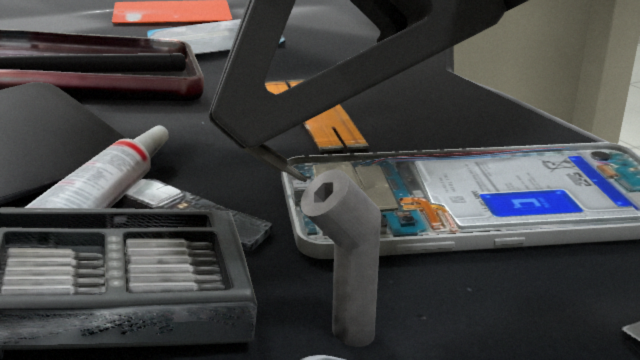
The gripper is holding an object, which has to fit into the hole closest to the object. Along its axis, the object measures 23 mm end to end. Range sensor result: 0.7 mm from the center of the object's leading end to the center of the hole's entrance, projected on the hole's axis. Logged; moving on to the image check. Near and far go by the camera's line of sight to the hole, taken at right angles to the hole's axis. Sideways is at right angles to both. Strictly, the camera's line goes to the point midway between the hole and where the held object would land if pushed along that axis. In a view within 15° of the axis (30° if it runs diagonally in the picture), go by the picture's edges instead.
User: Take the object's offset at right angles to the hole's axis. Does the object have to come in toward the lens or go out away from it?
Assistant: in

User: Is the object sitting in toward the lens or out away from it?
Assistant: out

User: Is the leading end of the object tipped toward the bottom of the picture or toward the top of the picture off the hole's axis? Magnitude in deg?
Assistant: 9.9 degrees up

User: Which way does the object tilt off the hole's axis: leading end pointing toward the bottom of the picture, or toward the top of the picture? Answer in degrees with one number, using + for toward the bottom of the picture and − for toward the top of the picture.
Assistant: -9.9
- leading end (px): (305, 180)
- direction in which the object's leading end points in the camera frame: [0.69, 0.45, 0.56]
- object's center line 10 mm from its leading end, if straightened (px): (284, 159)
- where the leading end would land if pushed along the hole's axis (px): (307, 181)
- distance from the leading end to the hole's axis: 0.0096 m
